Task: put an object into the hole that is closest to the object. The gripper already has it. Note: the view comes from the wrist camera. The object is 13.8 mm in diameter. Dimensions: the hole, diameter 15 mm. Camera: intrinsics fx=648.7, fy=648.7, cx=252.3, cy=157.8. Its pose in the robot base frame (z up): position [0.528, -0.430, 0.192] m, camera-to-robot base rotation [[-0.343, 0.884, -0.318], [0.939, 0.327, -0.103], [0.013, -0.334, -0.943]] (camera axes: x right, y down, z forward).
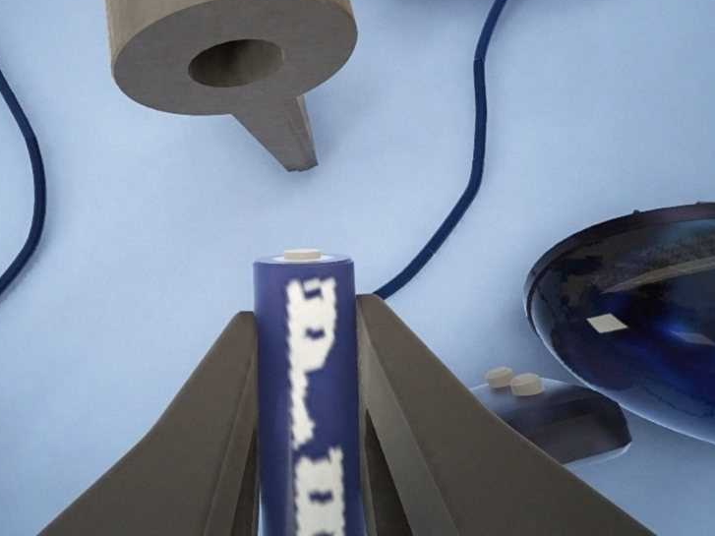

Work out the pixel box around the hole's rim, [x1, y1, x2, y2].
[187, 39, 285, 87]
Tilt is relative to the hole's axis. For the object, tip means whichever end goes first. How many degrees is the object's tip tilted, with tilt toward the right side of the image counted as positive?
8.3°
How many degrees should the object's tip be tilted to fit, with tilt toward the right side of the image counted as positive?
-8.3°
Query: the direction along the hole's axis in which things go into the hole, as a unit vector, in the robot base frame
[-0.87, -0.49, 0.00]
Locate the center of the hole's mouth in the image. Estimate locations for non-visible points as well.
(236, 64)
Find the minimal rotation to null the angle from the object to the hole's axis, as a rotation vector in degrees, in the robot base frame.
[8, -14, 7]
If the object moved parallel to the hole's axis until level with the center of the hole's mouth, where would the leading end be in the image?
(264, 56)
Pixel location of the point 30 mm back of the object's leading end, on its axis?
(311, 475)
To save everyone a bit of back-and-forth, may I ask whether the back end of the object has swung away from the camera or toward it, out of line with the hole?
Away
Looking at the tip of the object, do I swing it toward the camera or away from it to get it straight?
Away
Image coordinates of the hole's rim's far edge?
(241, 85)
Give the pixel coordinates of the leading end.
(302, 250)
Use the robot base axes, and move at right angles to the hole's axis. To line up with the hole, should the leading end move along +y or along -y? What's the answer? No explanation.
-y
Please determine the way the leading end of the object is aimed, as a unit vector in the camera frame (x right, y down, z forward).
[-0.04, -1.00, 0.05]
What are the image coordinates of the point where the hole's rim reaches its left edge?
(188, 74)
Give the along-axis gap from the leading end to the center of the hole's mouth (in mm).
30.2 mm
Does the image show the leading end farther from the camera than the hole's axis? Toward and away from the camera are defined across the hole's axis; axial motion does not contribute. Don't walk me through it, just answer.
No
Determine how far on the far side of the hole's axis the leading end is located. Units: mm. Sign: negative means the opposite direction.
-1.2
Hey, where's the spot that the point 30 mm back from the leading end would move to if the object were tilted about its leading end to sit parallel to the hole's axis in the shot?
(349, 492)
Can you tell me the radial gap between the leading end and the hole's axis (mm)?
4.5 mm
